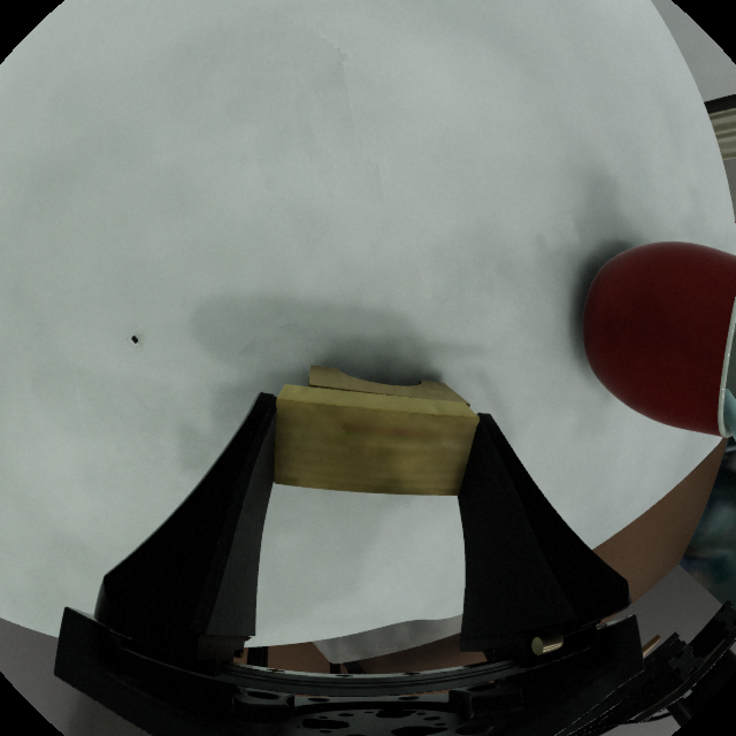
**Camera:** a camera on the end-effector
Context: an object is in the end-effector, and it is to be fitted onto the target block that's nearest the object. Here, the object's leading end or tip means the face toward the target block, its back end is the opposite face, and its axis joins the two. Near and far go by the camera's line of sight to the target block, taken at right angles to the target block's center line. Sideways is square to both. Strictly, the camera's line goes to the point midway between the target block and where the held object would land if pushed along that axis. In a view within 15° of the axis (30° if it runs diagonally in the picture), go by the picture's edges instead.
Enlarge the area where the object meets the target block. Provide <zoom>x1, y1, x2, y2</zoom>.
<zoom>200, 240, 590, 630</zoom>
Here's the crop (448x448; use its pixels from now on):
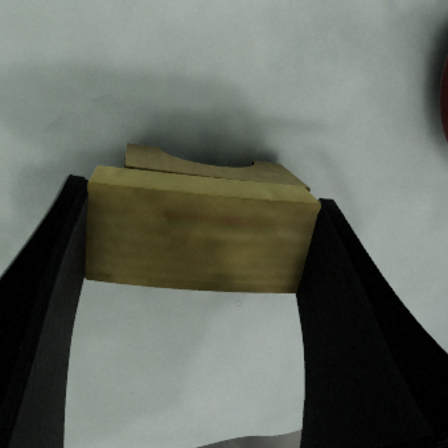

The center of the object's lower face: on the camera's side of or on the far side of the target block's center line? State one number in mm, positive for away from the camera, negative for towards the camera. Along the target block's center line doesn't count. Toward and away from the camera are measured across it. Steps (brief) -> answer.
Leading end at (197, 222), target block at (215, 222)
Gap along the axis ≈ 5.3 mm
Pushed straight on, it lands at (194, 215)
Its miss has a component of 14.1 px towards the camera
Scale that way ≈ 2.89 px/mm
Offset = 14.1 / 2.89 = 4.9 mm
So: -4.9

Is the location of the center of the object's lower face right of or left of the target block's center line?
left

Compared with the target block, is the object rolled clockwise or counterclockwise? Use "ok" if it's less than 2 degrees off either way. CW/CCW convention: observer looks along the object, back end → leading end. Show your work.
Across its leading end, its midline runs from (94, 211) to (293, 229)
Matched to the target block, that would run from (94, 207) to (292, 233)
So it's rolled about 3° counterclockwise
So: counterclockwise

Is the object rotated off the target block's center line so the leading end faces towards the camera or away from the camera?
away
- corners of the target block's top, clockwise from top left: (123, 164), (312, 187), (289, 266), (113, 253)
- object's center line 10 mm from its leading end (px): (200, 238)
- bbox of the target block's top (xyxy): [113, 164, 312, 266]
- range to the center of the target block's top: 11.8 cm
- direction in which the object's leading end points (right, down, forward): [-0.08, -0.24, 0.97]
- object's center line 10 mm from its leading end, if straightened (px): (203, 238)
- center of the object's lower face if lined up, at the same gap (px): (218, 229)
